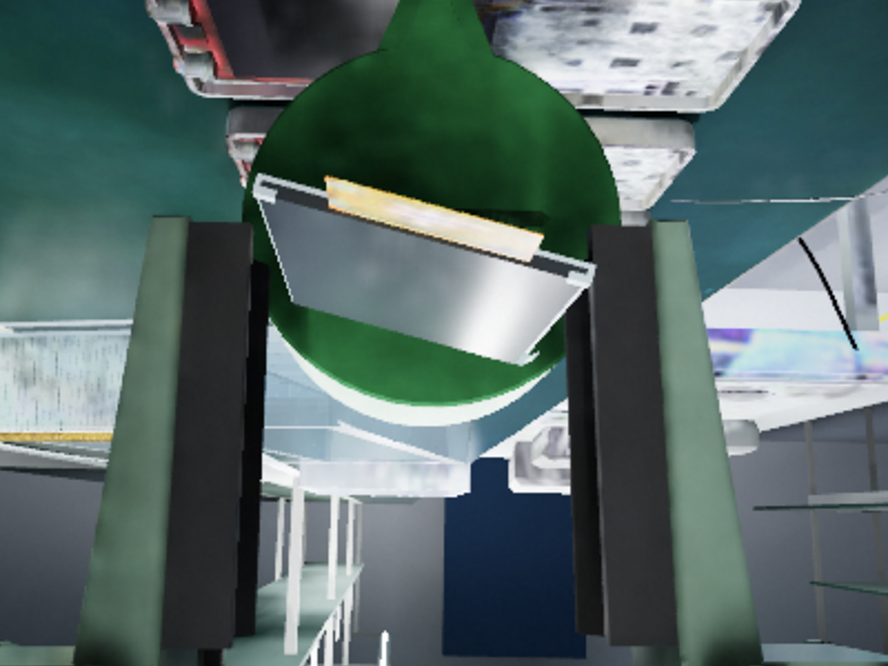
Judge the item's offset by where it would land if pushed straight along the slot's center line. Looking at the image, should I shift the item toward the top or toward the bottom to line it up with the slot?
Shift it toward the top of the image.

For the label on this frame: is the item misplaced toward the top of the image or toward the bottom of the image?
Bottom

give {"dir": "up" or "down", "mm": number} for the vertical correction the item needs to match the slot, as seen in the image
{"dir": "up", "mm": 23.4}

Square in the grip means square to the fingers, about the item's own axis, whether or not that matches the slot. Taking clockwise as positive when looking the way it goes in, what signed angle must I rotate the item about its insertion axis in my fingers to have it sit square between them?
-15°

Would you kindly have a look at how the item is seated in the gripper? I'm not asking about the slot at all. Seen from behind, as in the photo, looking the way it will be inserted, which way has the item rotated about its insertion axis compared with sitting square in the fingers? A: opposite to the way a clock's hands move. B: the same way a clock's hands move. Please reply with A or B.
B

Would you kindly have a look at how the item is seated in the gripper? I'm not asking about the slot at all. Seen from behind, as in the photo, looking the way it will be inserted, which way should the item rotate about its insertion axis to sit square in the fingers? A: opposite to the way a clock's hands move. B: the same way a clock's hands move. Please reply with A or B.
A

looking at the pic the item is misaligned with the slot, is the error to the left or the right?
to the left

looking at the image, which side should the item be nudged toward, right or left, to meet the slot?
right

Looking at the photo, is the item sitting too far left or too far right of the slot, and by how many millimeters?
Too far left, 4.1 mm

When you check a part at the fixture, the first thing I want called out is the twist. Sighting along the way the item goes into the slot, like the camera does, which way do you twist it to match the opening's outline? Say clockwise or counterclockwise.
counterclockwise
